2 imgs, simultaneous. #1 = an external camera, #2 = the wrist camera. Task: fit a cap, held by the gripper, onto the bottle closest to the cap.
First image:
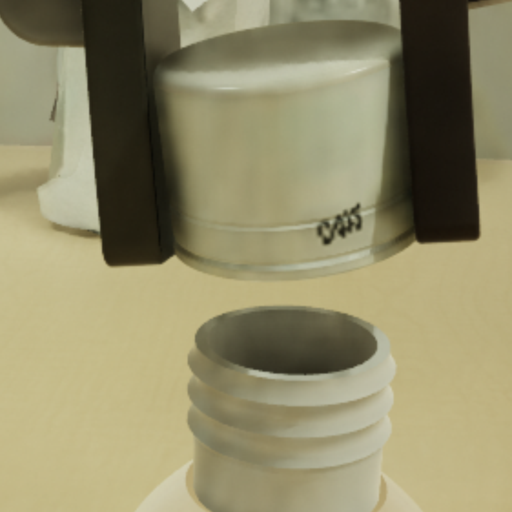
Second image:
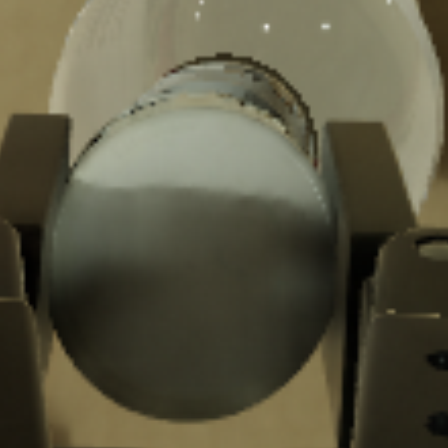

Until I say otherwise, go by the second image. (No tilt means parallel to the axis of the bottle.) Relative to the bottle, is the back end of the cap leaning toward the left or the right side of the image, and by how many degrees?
Toward the right side, 7.5 degrees
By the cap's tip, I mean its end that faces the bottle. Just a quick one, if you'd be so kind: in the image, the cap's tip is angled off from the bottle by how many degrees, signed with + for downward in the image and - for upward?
+4.7°
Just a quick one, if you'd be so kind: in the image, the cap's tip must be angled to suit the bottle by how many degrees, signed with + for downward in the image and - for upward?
-4.7°
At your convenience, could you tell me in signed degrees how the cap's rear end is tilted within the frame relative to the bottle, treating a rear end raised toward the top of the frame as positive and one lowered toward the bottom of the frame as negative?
+4.7°
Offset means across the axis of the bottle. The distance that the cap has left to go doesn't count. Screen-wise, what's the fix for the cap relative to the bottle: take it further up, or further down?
Take it further up on the screen.
